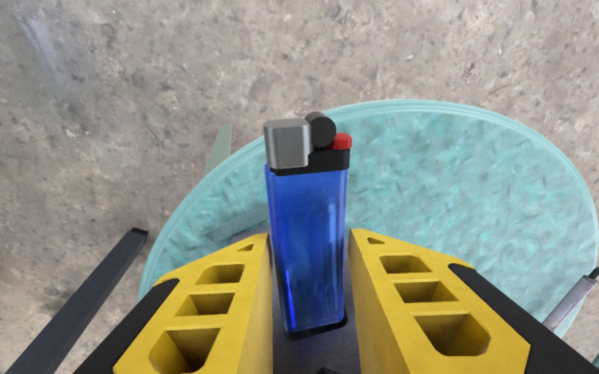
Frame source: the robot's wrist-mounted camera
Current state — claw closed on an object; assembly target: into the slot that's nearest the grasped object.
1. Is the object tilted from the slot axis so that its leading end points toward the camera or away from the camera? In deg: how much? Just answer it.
Away, 3°

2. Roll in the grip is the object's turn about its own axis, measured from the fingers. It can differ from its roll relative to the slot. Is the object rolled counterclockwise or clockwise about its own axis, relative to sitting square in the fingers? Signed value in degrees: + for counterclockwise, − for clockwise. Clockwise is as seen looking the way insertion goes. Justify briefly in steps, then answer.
Across its leading end, its midline runs from (282, 321) to (342, 312)
Square in the fingers, that would run from (282, 317) to (343, 315)
So it's rolled about 8° counterclockwise
=> 8

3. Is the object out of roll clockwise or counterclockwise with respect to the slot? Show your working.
Across its leading end, its midline runs from (282, 321) to (342, 312)
Matched to the slot, that would run from (282, 319) to (342, 313)
So it's rolled about 3° counterclockwise
=> Counterclockwise

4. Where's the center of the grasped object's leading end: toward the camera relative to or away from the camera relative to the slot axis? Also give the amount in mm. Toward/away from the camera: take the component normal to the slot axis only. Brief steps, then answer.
Leading end at (312, 316), slot at (315, 320)
Gap along the axis ≈ 5.0 mm
Pushed straight in, it lands at (315, 324)
Its miss has a component of 4.0 px toward the camera
Scale that way ≈ 2.08 px/mm
Offset = 4.0 / 2.08 = 1.9 mm
=> Toward, 1.9 mm

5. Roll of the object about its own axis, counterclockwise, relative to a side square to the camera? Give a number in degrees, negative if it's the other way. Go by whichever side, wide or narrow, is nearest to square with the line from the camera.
10

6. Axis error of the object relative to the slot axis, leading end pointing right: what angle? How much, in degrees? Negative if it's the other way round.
-12

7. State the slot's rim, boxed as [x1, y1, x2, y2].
[283, 301, 347, 341]

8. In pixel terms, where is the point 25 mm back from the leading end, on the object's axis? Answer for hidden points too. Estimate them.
(311, 270)

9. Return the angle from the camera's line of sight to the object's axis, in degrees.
38°

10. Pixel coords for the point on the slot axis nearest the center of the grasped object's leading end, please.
(312, 312)

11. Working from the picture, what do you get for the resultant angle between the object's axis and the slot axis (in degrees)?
12°
